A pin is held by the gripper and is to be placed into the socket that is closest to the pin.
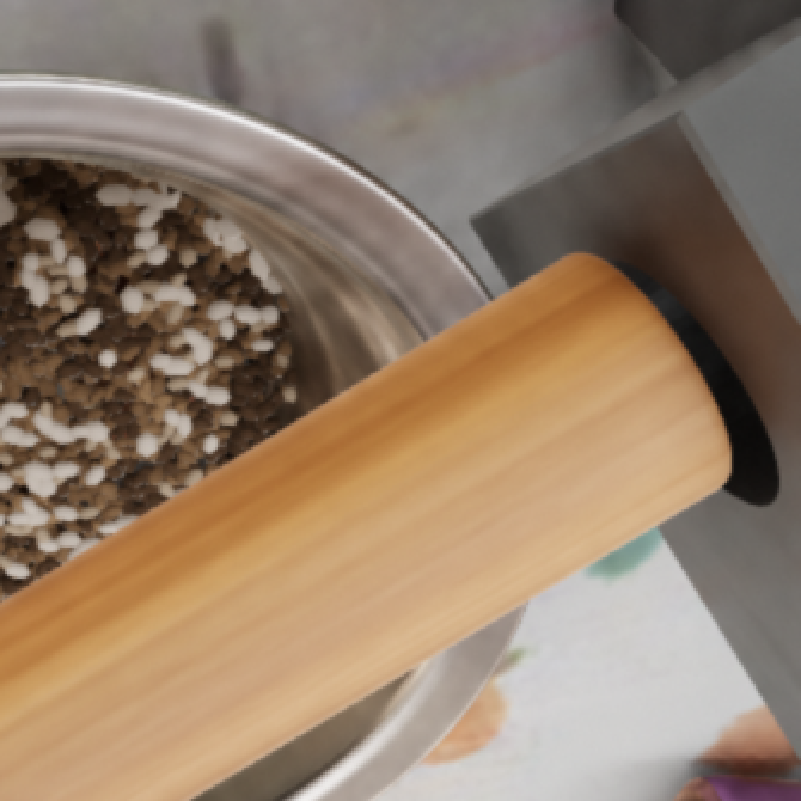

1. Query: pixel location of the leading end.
x=651, y=365
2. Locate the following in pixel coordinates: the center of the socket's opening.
x=681, y=383
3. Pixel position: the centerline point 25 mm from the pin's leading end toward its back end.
x=425, y=501
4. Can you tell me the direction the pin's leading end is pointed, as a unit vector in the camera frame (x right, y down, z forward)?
[0.85, -0.52, -0.10]
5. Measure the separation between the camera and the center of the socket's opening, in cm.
16.9 cm
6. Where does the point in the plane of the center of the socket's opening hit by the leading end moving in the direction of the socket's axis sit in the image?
x=668, y=354
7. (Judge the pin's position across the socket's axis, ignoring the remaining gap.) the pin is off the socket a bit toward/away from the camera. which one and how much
toward, 1.6 mm
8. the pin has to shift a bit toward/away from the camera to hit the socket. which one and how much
away, 1.6 mm
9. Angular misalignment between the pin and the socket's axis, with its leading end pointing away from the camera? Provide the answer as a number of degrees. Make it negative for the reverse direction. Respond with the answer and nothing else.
-1
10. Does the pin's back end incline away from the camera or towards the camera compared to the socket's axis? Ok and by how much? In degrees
1° away
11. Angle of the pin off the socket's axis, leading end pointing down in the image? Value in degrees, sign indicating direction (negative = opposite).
1
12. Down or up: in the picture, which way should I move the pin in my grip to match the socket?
down
